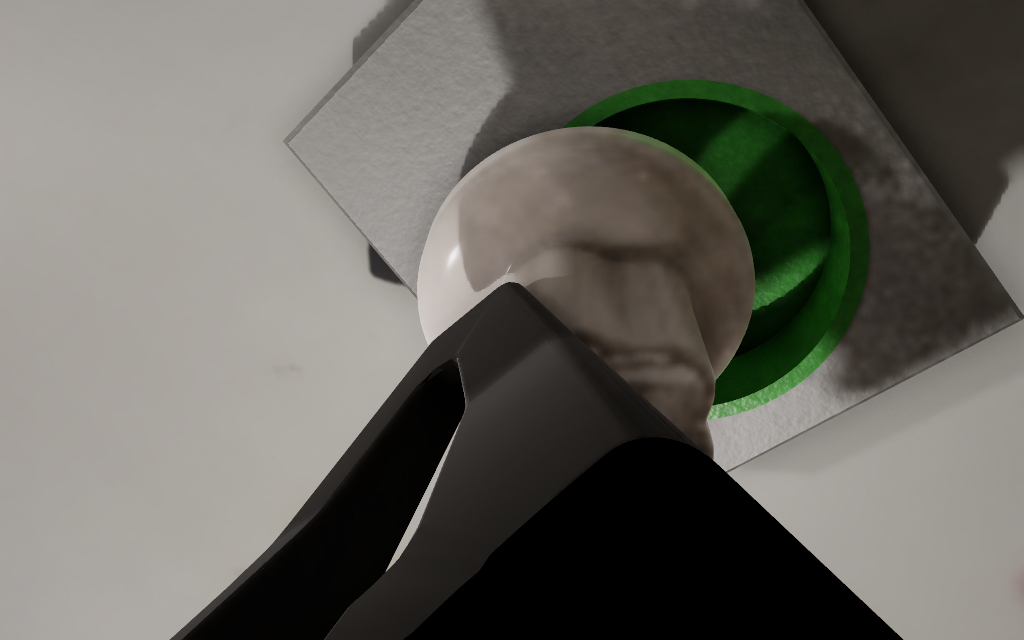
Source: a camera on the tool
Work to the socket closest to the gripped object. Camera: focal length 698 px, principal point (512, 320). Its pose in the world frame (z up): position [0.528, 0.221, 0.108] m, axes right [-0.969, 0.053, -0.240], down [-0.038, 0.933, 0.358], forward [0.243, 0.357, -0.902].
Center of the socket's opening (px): (675, 265)
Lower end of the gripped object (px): (581, 282)
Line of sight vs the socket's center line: 17 degrees
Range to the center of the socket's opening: 11.6 cm
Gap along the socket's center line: 7 mm
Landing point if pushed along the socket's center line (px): (588, 269)
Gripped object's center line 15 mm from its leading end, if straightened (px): (565, 316)
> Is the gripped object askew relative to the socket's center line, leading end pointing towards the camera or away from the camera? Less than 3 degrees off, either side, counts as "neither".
Towards
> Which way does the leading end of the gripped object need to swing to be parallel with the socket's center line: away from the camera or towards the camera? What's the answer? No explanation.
Away
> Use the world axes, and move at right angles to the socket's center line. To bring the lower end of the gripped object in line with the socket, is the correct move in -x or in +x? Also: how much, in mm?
-x, 14 mm
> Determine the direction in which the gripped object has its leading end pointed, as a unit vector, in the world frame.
[0.19, -0.20, -0.96]
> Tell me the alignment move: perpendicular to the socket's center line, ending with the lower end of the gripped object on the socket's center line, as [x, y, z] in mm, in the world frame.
[-14.2, -0.9, 0.0]
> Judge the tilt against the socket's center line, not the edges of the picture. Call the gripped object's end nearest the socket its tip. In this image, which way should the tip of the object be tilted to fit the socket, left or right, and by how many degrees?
Right, 14 degrees
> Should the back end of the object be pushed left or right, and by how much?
Left, 14°
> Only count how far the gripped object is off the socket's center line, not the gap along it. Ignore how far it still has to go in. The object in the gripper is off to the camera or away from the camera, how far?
Away from the camera, 5 mm.
